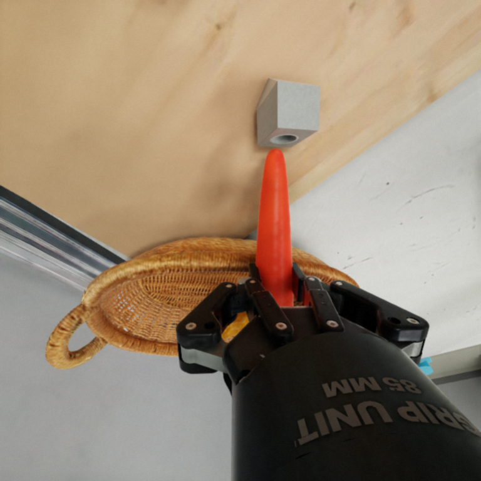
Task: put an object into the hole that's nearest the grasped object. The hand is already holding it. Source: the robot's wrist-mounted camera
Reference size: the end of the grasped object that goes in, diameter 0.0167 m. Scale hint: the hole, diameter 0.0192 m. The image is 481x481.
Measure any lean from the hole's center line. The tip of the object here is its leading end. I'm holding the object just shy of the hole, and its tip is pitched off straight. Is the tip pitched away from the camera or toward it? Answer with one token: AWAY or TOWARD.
TOWARD

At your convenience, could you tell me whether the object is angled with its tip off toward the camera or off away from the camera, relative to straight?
Toward

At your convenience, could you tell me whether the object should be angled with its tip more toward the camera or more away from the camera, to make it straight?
Away

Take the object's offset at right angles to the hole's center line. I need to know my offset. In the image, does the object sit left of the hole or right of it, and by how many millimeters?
Left of it, 7.3 mm

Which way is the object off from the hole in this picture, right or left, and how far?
Left, 7.3 mm
